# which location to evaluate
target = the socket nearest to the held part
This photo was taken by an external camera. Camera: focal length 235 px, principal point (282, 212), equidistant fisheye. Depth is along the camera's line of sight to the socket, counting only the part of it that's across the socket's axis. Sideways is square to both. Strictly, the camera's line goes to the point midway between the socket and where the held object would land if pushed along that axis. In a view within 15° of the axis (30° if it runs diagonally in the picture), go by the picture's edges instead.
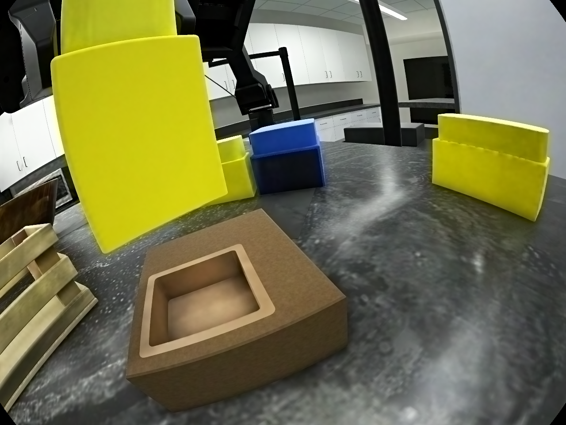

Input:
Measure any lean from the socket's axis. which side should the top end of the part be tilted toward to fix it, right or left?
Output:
left

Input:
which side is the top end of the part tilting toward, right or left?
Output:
right

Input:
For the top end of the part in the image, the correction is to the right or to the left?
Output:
left

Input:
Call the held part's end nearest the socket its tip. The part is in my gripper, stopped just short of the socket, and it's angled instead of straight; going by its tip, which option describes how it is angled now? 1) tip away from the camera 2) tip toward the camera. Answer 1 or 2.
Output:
1

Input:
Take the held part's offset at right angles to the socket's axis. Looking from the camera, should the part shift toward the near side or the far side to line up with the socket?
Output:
Far side

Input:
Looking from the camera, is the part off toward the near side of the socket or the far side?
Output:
Near side

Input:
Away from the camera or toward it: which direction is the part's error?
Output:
Toward the camera.

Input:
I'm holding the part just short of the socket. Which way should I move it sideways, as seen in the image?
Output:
Right.

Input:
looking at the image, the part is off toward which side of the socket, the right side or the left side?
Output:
the left side

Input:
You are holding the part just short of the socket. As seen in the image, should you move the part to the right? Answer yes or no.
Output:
Yes
